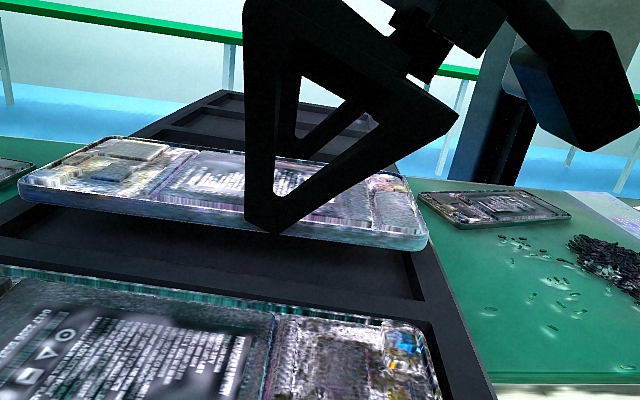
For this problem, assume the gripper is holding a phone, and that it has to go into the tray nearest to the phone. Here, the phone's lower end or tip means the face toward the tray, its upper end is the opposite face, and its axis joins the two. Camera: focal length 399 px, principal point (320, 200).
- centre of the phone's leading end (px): (242, 191)
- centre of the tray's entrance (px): (232, 222)
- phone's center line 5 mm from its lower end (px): (242, 181)
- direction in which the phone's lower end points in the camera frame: [-0.13, 0.90, 0.41]
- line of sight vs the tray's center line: 61°
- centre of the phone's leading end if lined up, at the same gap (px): (234, 189)

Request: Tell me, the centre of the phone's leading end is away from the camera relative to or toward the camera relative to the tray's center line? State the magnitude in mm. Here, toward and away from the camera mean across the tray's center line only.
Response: toward, 1.4 mm

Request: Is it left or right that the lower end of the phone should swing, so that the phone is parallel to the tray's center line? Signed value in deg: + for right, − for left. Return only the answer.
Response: -1

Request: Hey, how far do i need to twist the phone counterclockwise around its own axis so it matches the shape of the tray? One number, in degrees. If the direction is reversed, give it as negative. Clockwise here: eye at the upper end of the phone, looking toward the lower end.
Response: 0

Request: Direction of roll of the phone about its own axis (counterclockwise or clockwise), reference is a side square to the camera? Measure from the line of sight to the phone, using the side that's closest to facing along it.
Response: clockwise

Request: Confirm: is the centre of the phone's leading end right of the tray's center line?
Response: yes
